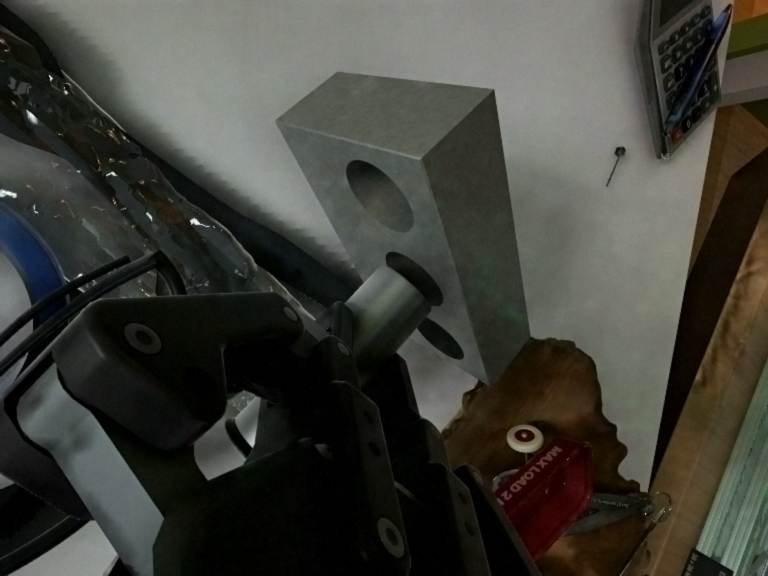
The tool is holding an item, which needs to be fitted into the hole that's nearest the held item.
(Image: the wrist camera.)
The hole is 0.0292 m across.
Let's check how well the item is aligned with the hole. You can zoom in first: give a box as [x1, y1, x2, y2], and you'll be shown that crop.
[330, 220, 480, 370]
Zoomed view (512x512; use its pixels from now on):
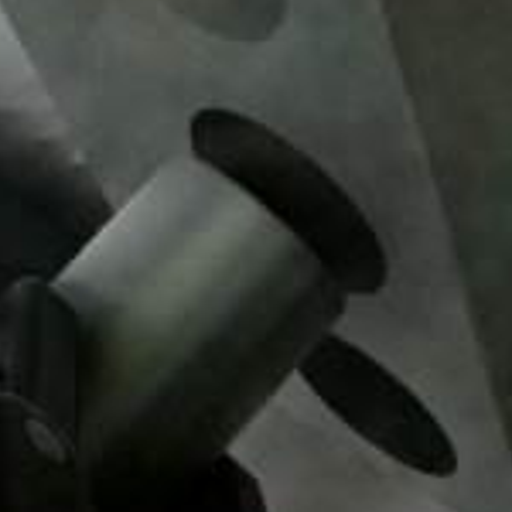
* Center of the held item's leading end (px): (261, 230)
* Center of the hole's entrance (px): (285, 203)
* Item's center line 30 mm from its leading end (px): (84, 425)
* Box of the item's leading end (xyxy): [175, 149, 350, 308]
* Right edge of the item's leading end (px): (347, 308)
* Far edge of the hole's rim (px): (255, 235)
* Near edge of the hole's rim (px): (319, 166)
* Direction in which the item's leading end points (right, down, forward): [0.67, -0.73, 0.14]
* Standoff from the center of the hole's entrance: 0.4 cm
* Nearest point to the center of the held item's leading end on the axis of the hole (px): (264, 226)
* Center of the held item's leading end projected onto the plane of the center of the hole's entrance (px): (282, 207)
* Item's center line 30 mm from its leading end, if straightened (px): (85, 419)
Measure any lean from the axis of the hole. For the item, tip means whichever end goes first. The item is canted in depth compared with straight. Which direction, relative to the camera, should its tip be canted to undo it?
Away from the camera
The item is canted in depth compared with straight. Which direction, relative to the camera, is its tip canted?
Toward the camera
